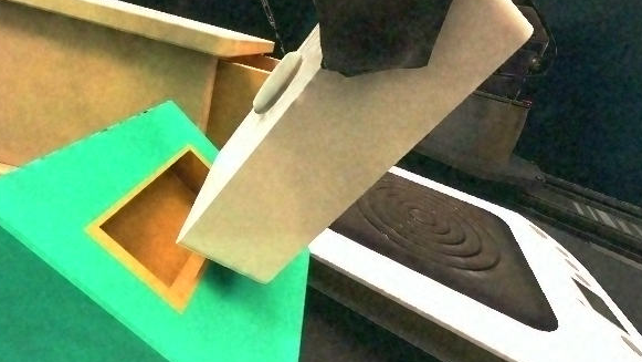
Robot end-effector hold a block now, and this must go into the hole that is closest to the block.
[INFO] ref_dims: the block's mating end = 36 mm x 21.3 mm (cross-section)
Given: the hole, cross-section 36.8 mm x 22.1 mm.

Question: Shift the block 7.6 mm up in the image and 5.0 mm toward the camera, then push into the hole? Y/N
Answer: No. Swing the block's rear end 11.7 degrees down in the image and 4.3 degrees away from the camera, pivoting on its leading end. Turn it 9.5 degrees clockwise, as seen from its rear end. Then make that move, and push it straight in.
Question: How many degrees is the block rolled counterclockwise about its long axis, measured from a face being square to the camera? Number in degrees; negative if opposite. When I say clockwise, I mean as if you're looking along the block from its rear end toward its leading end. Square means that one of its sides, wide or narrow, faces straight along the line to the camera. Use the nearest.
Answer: 18.2
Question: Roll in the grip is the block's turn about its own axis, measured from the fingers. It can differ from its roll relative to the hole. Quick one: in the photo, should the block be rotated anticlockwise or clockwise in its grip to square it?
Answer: It should be rotated clockwise in its grip.
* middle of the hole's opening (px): [187, 209]
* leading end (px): [235, 210]
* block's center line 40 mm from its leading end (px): [333, 98]
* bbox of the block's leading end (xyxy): [172, 154, 273, 288]
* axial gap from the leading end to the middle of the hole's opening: 8.1 mm
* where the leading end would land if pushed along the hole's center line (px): [214, 225]
